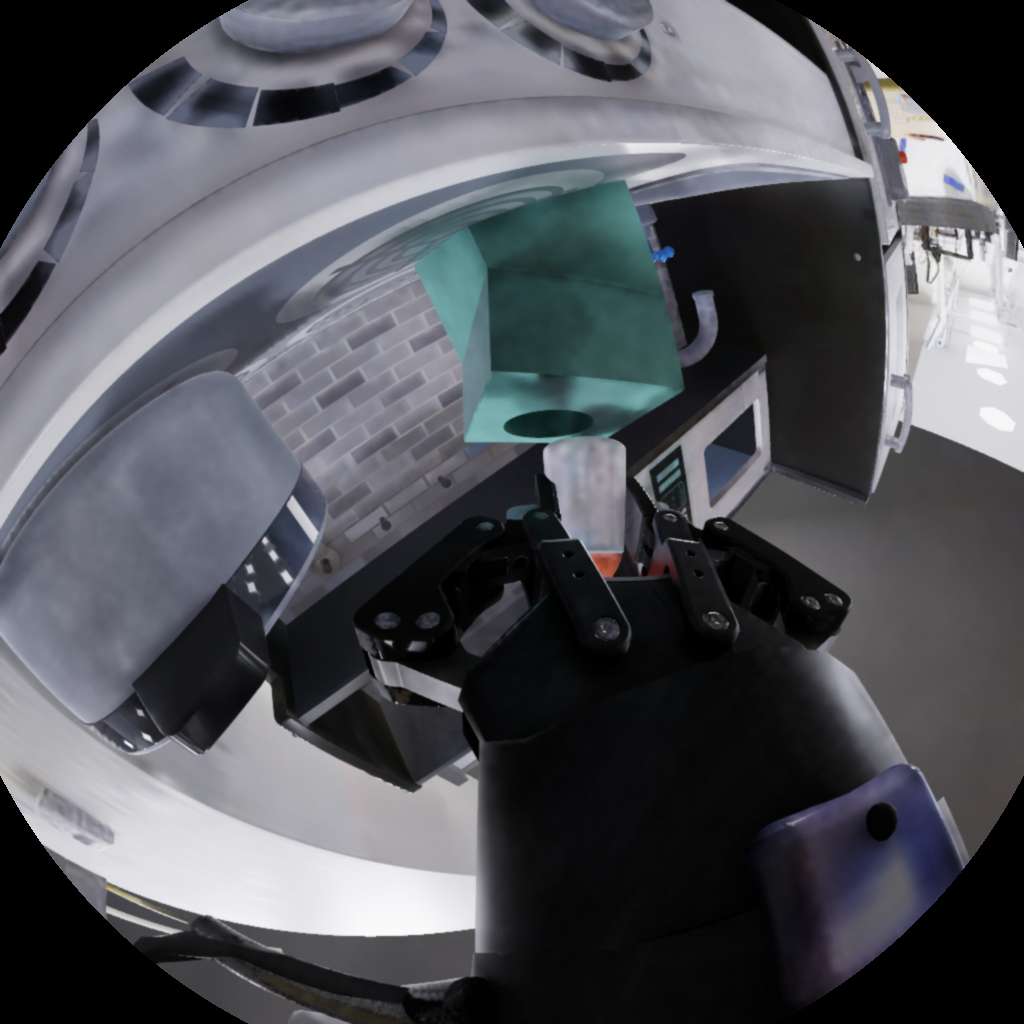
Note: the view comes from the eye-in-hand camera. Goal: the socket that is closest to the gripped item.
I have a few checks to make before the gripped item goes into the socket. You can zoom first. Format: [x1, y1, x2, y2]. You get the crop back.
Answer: [420, 350, 670, 600]
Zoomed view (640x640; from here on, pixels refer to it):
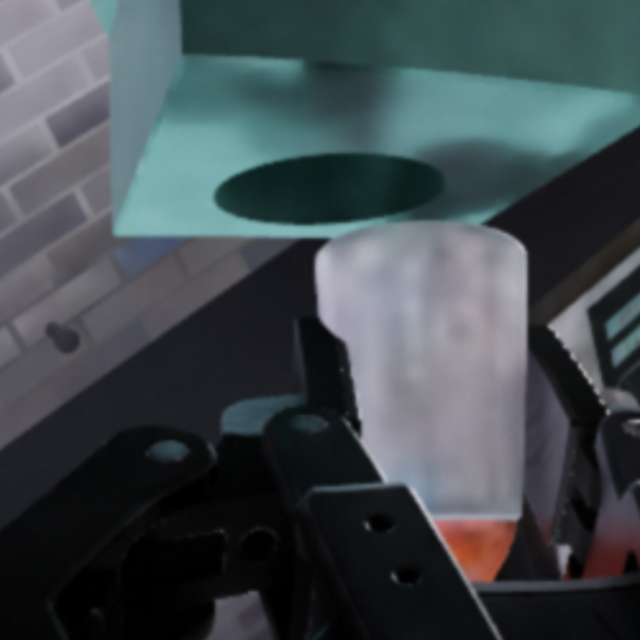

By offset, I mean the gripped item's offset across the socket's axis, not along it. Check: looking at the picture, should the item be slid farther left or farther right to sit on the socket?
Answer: Farther left

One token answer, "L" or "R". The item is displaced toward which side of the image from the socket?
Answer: R

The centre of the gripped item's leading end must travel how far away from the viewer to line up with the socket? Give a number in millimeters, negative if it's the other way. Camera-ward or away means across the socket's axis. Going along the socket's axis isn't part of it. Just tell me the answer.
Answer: -5.3

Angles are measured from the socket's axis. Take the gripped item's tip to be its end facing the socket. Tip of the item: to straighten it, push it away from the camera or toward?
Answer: Toward

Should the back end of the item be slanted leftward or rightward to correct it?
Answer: It should be slanted rightward.

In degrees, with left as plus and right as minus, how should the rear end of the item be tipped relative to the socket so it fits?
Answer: -3°

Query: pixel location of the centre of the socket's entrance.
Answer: (329, 192)

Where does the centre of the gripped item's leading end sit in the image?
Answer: (420, 249)

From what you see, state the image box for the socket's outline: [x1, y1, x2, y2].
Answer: [214, 153, 445, 225]

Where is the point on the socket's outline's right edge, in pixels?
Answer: (445, 184)

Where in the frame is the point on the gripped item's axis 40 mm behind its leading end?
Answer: (425, 486)

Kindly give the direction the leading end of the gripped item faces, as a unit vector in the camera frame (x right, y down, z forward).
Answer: [0.01, -0.99, 0.12]

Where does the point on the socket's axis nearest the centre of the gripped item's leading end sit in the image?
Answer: (334, 247)

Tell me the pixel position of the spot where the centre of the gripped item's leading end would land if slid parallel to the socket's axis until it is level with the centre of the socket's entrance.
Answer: (415, 195)
